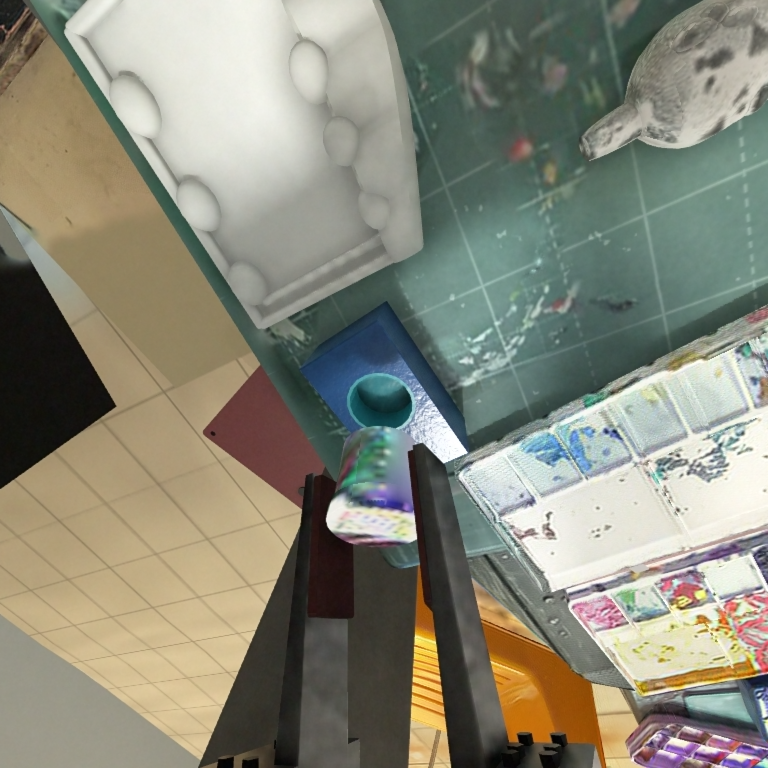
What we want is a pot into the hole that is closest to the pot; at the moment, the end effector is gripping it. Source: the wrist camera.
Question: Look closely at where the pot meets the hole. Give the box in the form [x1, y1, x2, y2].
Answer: [230, 290, 540, 600]
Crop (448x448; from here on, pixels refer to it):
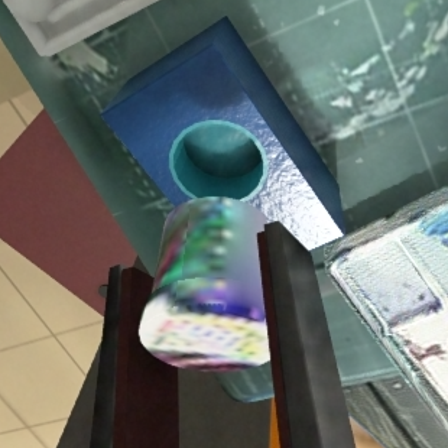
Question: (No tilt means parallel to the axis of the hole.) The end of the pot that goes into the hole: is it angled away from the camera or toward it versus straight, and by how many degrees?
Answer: Toward the camera, 16.1°
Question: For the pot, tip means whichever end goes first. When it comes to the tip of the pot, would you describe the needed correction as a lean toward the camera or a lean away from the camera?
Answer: Away
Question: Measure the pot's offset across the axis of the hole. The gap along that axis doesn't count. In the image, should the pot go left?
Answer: Yes
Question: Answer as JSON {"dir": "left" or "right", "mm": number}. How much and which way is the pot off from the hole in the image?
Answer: {"dir": "right", "mm": 4.5}
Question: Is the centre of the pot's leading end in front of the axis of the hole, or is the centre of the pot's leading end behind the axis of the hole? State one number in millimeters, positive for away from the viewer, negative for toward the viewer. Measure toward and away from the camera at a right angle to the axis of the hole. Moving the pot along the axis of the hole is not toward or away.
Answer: -6.9
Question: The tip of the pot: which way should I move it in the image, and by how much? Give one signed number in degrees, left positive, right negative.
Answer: -9.0°
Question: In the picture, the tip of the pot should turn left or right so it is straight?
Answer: right
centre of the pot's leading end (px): [216, 230]
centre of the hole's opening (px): [218, 165]
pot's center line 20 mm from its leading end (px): [214, 299]
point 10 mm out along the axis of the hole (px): [213, 180]
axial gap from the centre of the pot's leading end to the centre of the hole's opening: 44.4 mm
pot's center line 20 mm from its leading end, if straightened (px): [205, 281]
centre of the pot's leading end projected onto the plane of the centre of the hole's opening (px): [234, 151]
